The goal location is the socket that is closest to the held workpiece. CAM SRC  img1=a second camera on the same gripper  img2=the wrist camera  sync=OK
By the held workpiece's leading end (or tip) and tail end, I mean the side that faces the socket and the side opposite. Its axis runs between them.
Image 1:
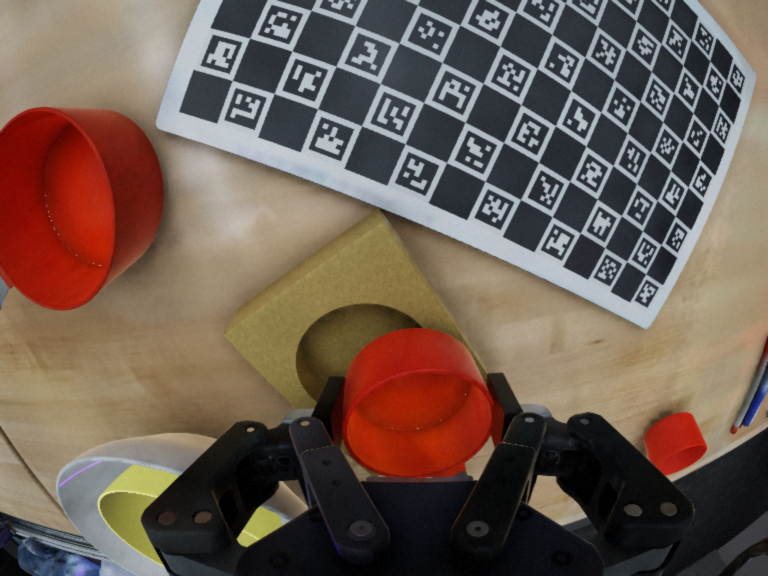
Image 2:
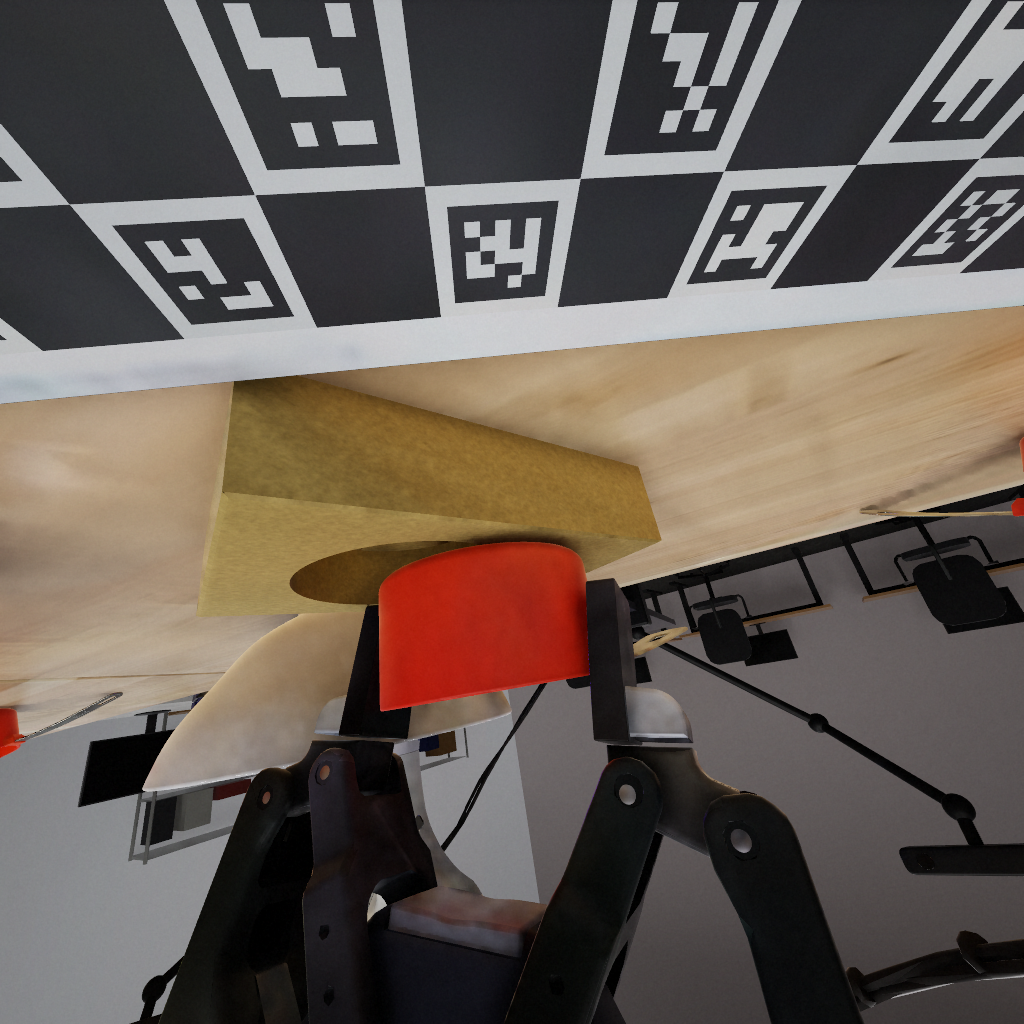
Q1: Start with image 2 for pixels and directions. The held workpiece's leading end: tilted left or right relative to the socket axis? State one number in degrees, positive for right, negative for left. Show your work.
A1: Leading end at [482, 573]
30 mm back along its center line: [496, 676]
If it were straight, that would be at [496, 676]
The difference has a component of 0.3 px left
At about 3.55 px/mm, that's 0.3 / 3.55 = 0.1 mm
Its tail end leans asin(0.1 / 30) = 0° that way
Final answer: 0
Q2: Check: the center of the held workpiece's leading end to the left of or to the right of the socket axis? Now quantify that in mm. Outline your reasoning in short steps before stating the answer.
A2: Leading end at [482, 573], socket at [407, 578]
Gap along the axis ≈ 2.0 mm
Pushed straight in, it lands at [481, 567]
Its miss has a component of 75.1 px right
Scale that way ≈ 3.3 px/mm
Offset = 75.1 / 3.3 = 22.8 mm
Final answer: 22.8 mm right
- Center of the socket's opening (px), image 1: [365, 366]
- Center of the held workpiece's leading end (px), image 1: [410, 382]
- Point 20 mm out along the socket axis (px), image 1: [366, 393]
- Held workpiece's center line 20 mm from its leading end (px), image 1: [416, 410]
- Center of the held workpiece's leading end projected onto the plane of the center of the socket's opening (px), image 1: [410, 379]
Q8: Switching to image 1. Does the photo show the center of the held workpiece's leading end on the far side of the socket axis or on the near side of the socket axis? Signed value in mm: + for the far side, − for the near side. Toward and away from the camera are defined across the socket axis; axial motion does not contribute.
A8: 11.3
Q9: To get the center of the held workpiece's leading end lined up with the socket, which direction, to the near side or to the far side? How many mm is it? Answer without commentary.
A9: 11.3 mm to the near side
